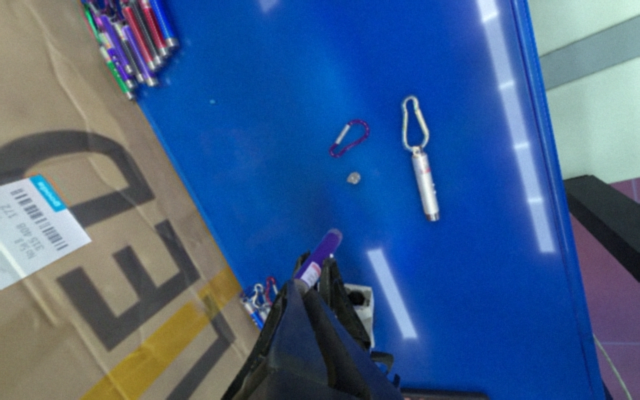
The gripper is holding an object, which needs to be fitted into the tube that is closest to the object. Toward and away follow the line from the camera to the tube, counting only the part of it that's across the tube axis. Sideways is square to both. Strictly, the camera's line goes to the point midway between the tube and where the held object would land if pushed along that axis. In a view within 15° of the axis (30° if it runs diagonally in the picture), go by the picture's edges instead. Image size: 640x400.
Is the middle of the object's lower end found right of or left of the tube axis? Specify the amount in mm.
0 mm

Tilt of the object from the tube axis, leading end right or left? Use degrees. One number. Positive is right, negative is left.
-23

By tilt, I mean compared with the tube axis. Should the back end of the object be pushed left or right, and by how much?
Left, 23°

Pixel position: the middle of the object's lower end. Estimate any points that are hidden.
(297, 289)

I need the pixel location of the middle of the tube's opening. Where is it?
(299, 287)

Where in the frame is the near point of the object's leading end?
(300, 284)

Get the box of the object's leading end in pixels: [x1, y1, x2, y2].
[289, 284, 305, 295]

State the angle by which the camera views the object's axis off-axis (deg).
45 degrees

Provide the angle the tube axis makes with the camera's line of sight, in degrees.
50 degrees

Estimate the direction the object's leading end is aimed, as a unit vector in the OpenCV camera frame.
[-0.05, -0.44, 0.90]

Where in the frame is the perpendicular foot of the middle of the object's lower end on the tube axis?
(297, 289)

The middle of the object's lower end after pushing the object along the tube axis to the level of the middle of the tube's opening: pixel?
(299, 287)
